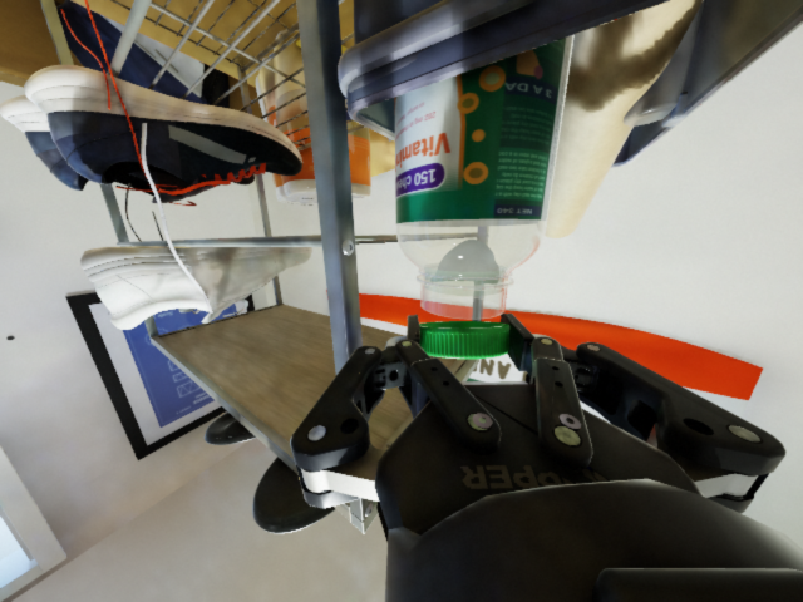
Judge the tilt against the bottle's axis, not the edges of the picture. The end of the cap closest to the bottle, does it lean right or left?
It leans left.
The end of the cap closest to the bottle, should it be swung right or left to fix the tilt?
It should be swung right.
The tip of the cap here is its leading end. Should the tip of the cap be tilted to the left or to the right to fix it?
The tip should be tilted to the right.
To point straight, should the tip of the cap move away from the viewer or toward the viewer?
toward
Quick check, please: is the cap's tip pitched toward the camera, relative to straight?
No
